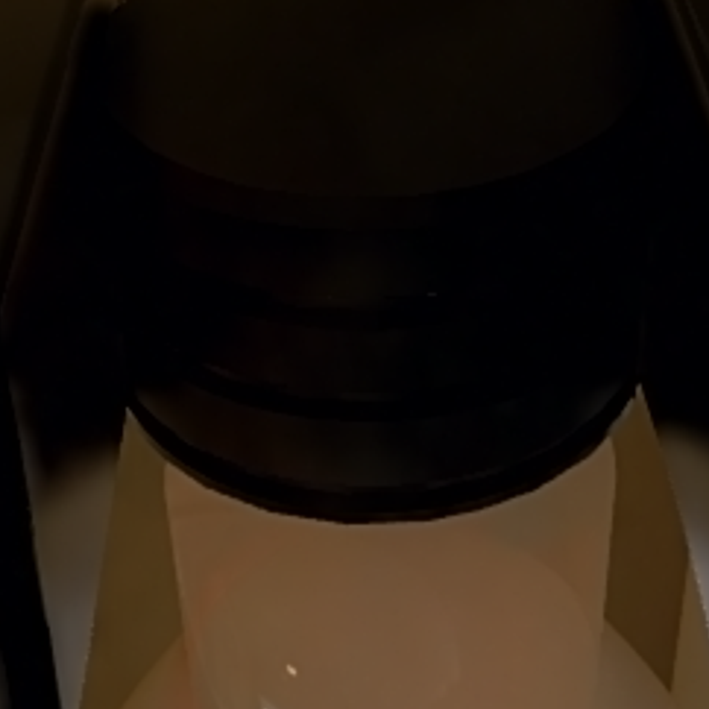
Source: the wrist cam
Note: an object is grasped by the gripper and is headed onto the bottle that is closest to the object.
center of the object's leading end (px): [381, 336]
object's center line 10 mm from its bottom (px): [377, 189]
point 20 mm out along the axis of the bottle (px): [384, 163]
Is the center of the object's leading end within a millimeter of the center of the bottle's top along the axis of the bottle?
no
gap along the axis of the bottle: 5 mm
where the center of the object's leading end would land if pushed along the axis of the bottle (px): [383, 400]
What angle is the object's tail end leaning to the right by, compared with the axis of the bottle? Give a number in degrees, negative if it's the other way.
0
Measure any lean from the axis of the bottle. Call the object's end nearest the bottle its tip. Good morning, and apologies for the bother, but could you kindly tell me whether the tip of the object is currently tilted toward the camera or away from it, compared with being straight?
Toward
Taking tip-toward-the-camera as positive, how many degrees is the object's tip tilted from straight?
2 degrees
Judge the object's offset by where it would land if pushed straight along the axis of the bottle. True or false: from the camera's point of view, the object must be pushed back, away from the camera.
False
